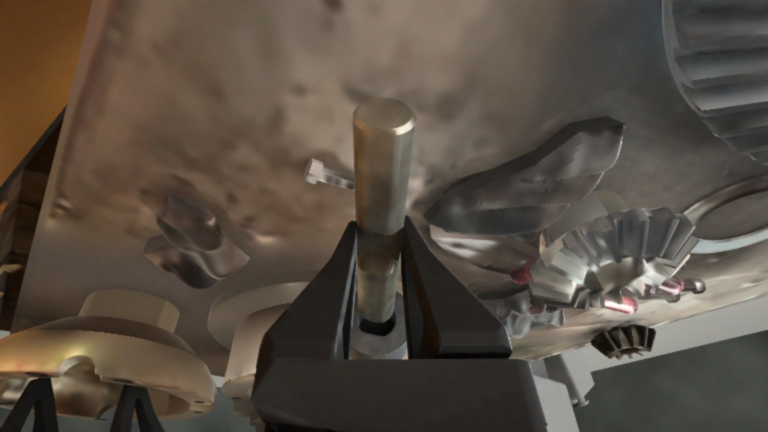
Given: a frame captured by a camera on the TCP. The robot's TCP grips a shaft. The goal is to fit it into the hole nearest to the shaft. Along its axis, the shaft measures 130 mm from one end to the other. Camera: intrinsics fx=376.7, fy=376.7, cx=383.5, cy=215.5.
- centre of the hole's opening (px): (376, 318)
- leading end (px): (376, 308)
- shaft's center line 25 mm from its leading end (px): (377, 286)
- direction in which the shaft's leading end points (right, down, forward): [-0.04, 0.65, 0.76]
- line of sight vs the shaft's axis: 27 degrees
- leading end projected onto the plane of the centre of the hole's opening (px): (376, 315)
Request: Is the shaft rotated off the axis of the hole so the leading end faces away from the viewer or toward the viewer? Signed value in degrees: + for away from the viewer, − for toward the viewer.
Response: -3
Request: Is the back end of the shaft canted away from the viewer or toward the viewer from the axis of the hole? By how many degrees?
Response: away, 3 degrees
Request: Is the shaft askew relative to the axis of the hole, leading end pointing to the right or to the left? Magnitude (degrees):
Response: left, 1 degree
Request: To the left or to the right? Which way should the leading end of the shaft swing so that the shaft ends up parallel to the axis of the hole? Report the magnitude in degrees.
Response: right, 1 degree
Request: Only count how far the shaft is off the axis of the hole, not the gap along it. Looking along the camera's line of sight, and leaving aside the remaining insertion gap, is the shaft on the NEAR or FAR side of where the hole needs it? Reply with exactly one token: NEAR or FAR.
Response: FAR
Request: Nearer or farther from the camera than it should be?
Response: farther
